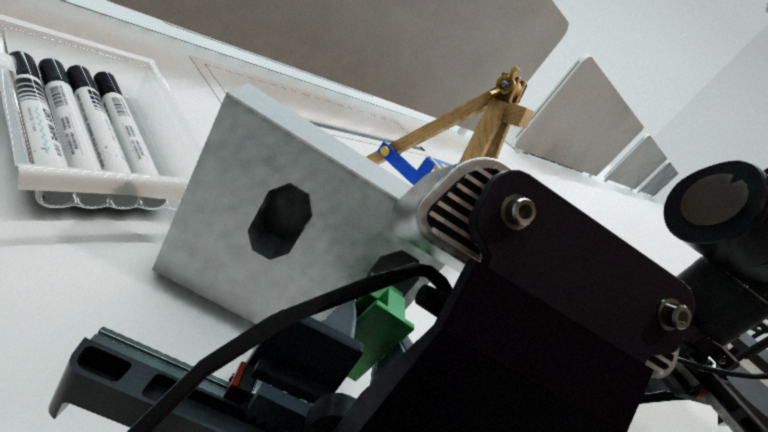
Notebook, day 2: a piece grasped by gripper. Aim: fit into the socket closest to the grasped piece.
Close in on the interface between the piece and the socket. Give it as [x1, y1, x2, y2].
[290, 200, 450, 360]
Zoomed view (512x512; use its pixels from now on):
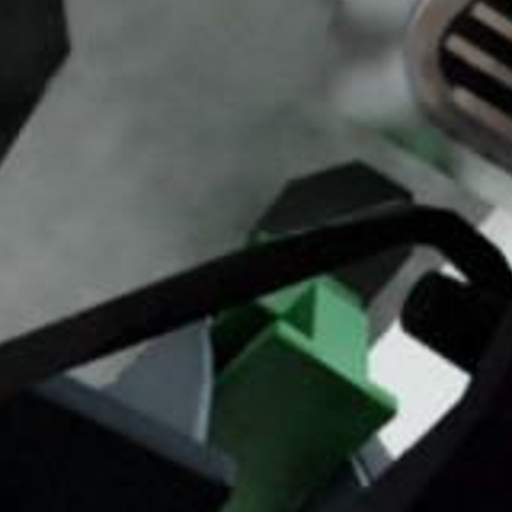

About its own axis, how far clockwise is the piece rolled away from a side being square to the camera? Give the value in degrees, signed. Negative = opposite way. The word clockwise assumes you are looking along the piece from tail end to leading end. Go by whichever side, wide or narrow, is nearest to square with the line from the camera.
+32

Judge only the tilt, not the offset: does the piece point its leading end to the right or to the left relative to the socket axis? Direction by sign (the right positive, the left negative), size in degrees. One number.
-2

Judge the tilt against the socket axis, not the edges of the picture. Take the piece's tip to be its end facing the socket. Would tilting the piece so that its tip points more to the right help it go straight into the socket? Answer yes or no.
yes

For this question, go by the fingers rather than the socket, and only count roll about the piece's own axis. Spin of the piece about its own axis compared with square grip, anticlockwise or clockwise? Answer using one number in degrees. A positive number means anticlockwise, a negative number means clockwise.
-7

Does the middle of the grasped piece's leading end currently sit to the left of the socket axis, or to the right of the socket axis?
left

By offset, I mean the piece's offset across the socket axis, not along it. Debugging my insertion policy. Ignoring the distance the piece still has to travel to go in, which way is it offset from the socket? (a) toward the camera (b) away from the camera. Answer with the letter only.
b
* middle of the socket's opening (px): (308, 271)
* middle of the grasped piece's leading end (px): (259, 314)
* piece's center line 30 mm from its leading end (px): (243, 446)
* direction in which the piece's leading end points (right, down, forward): [0.05, -0.44, 0.89]
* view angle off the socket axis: 37 degrees

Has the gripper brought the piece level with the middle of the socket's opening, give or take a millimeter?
no
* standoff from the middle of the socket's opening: 4.3 mm
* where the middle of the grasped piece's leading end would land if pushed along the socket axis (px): (263, 298)
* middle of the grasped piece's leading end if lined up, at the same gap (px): (305, 287)
